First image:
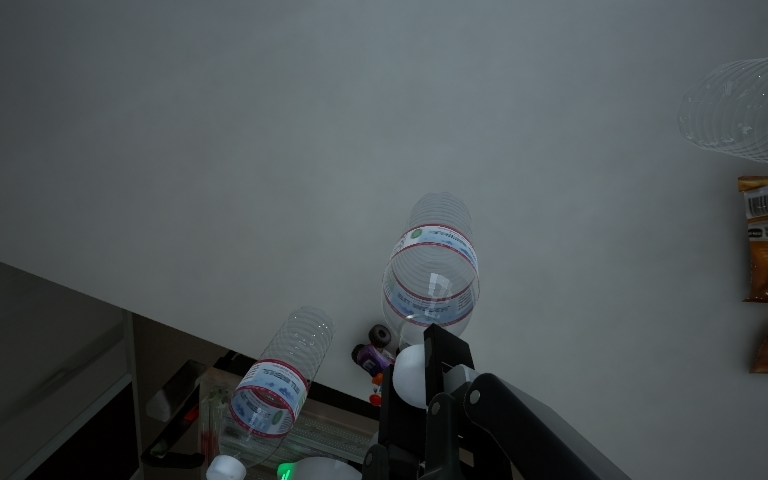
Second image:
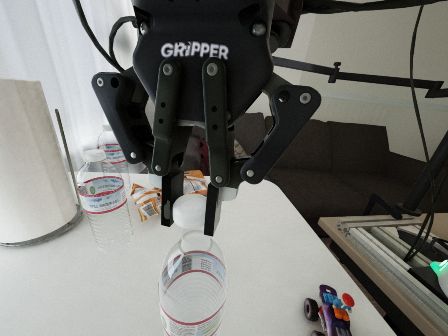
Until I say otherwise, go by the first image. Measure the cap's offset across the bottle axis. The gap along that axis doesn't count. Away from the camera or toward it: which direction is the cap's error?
Toward the camera.
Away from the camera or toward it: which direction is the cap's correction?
Away from the camera.
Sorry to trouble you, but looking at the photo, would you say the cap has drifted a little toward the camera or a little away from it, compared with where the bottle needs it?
toward
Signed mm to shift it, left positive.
3.4 mm
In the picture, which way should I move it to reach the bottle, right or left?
left
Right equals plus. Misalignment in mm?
3.4 mm
